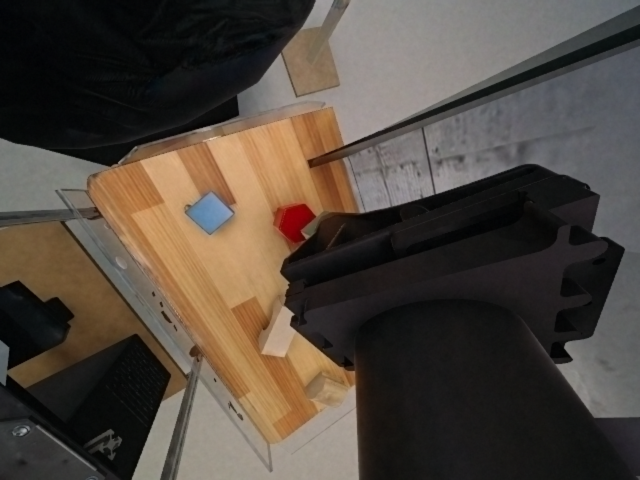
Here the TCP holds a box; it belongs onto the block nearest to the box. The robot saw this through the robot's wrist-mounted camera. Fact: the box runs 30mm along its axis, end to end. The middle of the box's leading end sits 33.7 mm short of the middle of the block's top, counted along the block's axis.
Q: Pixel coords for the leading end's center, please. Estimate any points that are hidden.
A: [320, 232]

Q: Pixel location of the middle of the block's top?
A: [299, 223]

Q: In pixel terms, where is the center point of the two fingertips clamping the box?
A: [335, 228]

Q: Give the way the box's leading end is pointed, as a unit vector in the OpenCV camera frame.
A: [-0.51, -0.24, 0.83]

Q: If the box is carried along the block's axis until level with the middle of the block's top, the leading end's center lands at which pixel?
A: [308, 228]

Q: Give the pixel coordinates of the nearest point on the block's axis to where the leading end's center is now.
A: [310, 227]

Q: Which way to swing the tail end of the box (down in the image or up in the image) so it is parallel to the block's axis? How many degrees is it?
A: Can't tell exactly from this view: probably between 13 degrees up and 16 degrees down. A closer look or another angle would help.

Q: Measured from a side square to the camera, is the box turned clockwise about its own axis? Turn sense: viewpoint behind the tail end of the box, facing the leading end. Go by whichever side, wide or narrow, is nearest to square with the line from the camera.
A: yes

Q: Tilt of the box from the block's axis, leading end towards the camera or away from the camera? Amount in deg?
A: Can't tell exactly from this view: probably between 14 degrees towards and 14 degrees away. I'd look again from closer, or from another side.

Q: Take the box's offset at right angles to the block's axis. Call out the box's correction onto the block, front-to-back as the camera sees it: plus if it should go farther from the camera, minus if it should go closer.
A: -10.7 mm
